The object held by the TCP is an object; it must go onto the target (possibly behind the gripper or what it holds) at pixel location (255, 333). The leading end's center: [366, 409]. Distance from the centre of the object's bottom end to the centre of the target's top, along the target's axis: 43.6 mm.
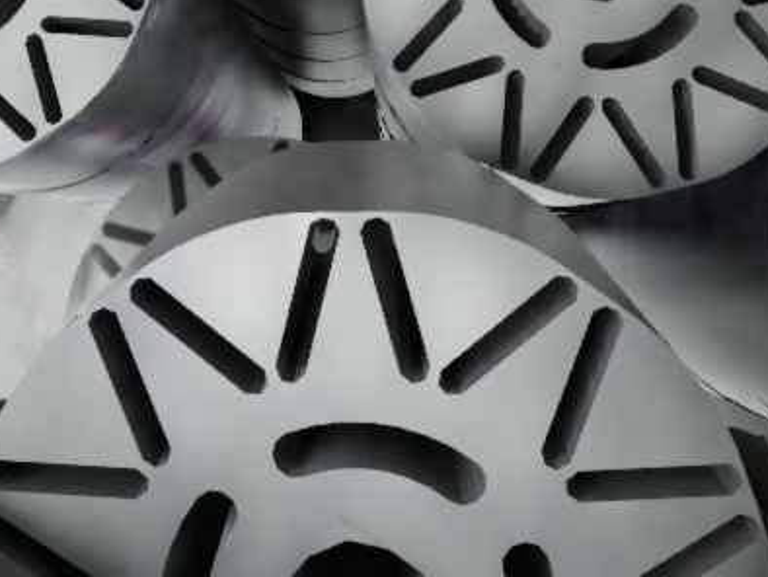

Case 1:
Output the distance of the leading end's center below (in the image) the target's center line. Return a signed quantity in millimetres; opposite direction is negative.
4.7
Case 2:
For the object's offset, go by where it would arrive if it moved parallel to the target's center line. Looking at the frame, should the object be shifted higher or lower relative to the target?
Higher
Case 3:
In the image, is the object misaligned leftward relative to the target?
No
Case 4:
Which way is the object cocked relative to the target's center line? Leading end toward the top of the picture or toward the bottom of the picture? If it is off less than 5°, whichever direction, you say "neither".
up
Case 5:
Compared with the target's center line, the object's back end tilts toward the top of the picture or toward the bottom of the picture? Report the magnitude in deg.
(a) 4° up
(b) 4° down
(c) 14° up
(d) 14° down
d
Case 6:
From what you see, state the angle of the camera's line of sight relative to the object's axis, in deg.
25°
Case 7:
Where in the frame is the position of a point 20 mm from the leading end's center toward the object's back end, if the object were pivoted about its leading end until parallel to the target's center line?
[360, 445]
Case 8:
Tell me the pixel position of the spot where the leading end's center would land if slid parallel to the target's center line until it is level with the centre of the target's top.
[373, 360]
